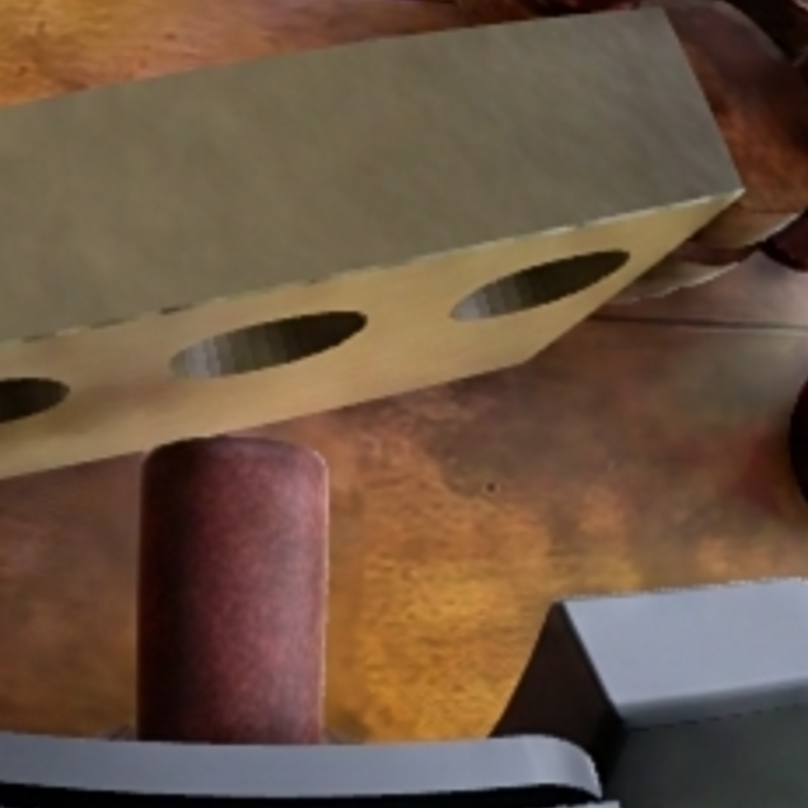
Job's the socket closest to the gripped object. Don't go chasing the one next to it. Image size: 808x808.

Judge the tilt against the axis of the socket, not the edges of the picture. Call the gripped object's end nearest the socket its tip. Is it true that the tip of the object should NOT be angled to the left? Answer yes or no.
no

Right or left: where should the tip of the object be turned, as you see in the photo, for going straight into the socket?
left

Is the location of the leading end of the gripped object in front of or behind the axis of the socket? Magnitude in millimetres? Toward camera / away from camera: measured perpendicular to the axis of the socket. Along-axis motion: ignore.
Can't tell exactly from this view: probably between 4 mm behind and 15 mm behind. A closer look or another angle would help.
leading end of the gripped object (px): x=234, y=445
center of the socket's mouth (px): x=267, y=347
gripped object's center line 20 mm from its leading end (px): x=231, y=561
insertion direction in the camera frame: [-0.22, -0.93, 0.30]
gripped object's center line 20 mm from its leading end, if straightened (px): x=260, y=558
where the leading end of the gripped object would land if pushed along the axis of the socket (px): x=216, y=369
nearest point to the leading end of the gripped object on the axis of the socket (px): x=287, y=426
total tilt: 14 degrees
